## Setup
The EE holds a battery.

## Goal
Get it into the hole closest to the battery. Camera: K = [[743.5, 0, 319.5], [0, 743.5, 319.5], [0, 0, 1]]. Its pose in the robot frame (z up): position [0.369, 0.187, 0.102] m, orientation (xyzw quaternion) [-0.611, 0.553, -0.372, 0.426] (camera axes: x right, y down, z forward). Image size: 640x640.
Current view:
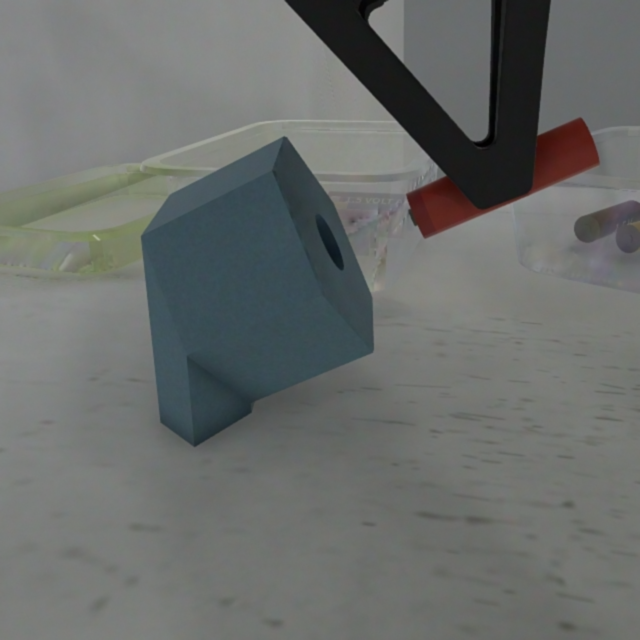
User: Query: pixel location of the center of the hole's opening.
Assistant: (329, 241)
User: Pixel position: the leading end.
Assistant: (411, 218)
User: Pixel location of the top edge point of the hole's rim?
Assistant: (316, 212)
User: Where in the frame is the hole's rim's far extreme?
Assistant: (335, 239)
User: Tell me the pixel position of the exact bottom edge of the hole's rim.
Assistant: (342, 270)
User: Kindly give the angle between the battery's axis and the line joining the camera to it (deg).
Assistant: 85°
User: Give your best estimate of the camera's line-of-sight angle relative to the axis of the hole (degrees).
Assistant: 78°
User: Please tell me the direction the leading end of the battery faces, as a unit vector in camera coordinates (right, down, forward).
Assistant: [-0.90, 0.37, 0.24]
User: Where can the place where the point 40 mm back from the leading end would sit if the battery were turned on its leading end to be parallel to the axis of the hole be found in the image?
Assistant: (552, 153)
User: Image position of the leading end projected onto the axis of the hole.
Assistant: (405, 207)
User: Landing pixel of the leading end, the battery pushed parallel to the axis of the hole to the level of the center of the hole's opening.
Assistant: (337, 251)
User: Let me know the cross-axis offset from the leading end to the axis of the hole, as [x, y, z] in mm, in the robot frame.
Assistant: [-2.8, 1.8, 3.7]
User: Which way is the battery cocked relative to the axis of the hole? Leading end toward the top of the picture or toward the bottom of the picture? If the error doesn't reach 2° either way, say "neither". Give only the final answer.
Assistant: neither
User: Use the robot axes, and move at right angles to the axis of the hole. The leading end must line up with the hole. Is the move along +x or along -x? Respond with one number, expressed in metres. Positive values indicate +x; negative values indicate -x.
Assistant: -0.003
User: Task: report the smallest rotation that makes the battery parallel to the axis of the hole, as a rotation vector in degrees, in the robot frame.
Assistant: [-1, 0, 0]
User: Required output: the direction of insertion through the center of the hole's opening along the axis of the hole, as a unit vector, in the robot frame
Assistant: [0.00, 0.90, -0.44]
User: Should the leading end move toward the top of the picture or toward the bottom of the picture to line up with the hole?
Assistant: up
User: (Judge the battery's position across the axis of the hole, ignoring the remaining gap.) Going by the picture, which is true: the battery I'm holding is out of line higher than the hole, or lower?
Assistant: lower
